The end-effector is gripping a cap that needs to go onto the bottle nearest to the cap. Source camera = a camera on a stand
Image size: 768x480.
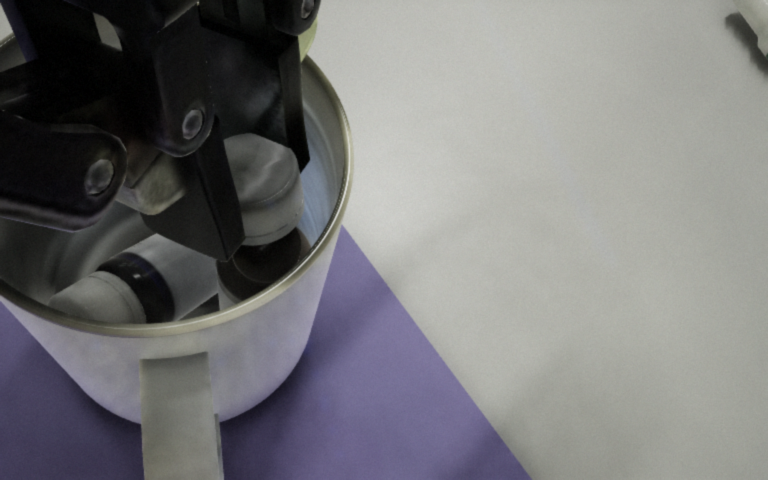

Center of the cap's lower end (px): (257, 207)
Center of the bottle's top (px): (266, 243)
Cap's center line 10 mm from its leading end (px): (250, 178)
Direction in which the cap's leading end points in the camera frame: [-0.01, 0.57, 0.82]
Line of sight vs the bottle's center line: 25 degrees

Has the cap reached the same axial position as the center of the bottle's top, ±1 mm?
No
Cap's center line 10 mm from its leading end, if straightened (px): (257, 184)
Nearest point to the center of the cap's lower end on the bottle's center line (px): (267, 227)
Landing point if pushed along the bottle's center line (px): (256, 223)

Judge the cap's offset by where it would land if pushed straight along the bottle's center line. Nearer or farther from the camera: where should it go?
nearer

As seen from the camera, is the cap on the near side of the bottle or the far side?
far

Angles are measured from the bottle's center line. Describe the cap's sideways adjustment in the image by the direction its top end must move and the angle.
Right, 10°

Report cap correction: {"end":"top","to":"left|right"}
{"end":"top","to":"right"}

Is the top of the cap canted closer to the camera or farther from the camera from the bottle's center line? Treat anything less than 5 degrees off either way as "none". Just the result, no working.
Farther

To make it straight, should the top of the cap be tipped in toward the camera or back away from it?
It should be tipped 9 degrees in toward the camera.

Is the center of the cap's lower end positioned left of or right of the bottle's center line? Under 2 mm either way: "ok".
Left

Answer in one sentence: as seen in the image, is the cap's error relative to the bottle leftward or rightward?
Its error is leftward.
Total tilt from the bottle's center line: 13 degrees
